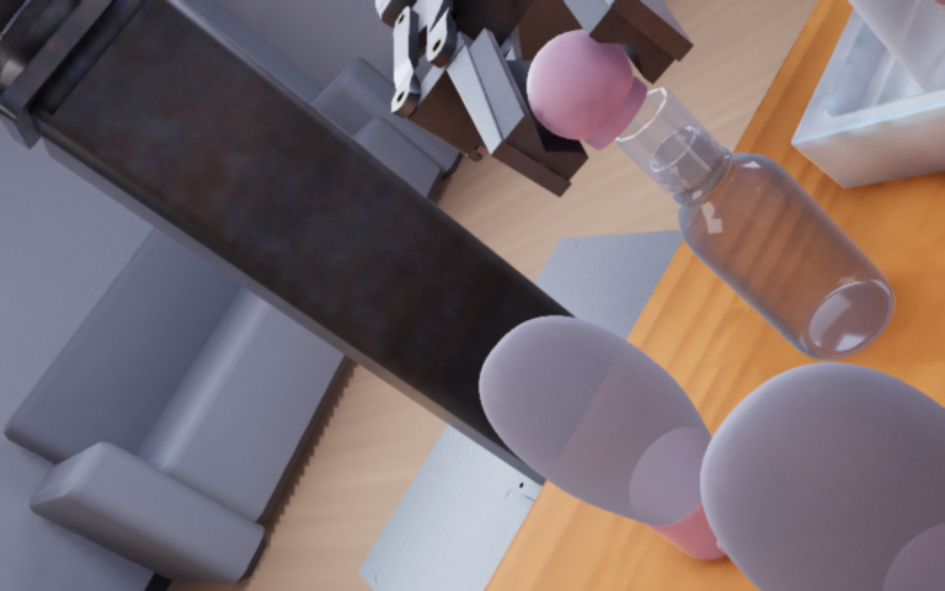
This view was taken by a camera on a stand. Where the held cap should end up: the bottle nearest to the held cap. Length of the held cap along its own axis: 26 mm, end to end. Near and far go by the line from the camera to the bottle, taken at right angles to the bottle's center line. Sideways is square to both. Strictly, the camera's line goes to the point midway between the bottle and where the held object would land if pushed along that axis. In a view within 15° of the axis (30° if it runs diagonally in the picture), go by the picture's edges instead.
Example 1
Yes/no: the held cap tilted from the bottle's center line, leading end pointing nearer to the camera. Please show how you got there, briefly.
Leading end at (620, 118)
20 mm back along its center line: (557, 67)
If it were straight, that would be at (563, 62)
The difference has a component of 2.2 px further from the camera
At about 1.17 px/mm, that's 2.2 / 1.17 = 1.9 mm
Its back end leans asin(1.9 / 20) = 5° that way, so its leading end points nearer to the camera
Answer: Yes
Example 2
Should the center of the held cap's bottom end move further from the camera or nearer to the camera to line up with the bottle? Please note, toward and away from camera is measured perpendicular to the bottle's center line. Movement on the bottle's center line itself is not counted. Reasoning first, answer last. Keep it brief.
Leading end at (620, 118), bottle at (640, 114)
Gap along the axis ≈ 4.9 mm
Pushed straight on, it lands at (633, 131)
Its miss has a component of 7.2 px nearer to the camera
Scale that way ≈ 1.54 px/mm
Offset = 7.2 / 1.54 = 4.7 mm
Answer: Further
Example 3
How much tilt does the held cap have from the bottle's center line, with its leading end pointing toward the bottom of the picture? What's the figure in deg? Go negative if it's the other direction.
-6
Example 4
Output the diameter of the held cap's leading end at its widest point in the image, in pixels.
82
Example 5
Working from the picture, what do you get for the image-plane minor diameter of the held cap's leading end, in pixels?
22
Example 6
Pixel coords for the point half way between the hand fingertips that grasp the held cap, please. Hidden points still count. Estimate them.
(586, 97)
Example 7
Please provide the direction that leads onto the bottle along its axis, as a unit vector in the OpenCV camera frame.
[0.74, 0.57, 0.37]
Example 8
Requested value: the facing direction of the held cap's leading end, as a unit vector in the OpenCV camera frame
[0.80, 0.54, 0.25]
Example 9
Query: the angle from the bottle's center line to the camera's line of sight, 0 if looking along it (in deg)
68
